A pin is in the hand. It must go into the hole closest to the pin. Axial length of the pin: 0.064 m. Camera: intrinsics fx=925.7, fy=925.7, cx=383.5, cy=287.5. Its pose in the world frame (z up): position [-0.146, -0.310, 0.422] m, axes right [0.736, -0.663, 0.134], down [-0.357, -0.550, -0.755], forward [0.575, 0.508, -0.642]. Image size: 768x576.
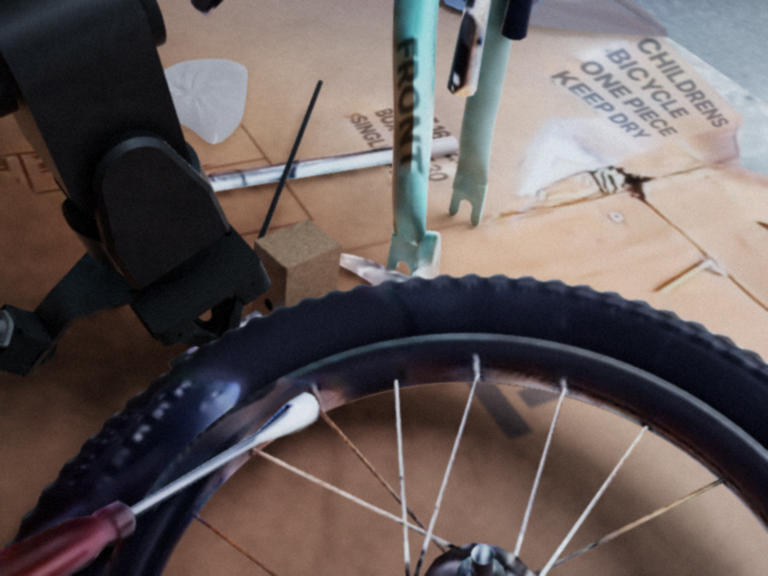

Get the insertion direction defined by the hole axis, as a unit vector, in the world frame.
[1.00, 0.00, 0.00]
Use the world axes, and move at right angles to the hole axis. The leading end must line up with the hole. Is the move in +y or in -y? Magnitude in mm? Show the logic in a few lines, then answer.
Move down in the image ≈ -3.9 mm, along [0.00, -0.76, -0.65]
Move away from the camera ≈ -5.2 mm, along [0.00, 0.65, -0.76]
y: -3.9 × -0.76 + -5.2 × 0.65 = -0.4 mm
=> -y, 0.4 mm
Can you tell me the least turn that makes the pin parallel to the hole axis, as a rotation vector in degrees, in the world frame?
[0, 14, 5]
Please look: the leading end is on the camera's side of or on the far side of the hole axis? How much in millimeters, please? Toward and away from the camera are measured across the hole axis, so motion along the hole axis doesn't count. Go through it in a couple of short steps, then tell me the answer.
Leading end at [260, 315], hole at [268, 304]
Gap along the axis ≈ 5.5 mm
Pushed straight in, it lands at [267, 311]
Its miss has a component of 3.9 px away from the camera
Scale that way ≈ 0.75 px/mm
Offset = 3.9 / 0.75 = 5.2 mm
=> far side, 5.2 mm
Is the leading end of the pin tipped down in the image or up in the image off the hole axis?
up
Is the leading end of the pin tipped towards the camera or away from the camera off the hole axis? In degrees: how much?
towards, 14 degrees
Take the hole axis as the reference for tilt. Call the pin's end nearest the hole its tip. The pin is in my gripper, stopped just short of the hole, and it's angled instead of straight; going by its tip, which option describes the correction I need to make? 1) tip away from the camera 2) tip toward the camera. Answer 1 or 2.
1
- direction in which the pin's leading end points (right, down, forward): [0.80, -0.48, 0.35]
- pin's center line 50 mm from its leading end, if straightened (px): [192, 346]
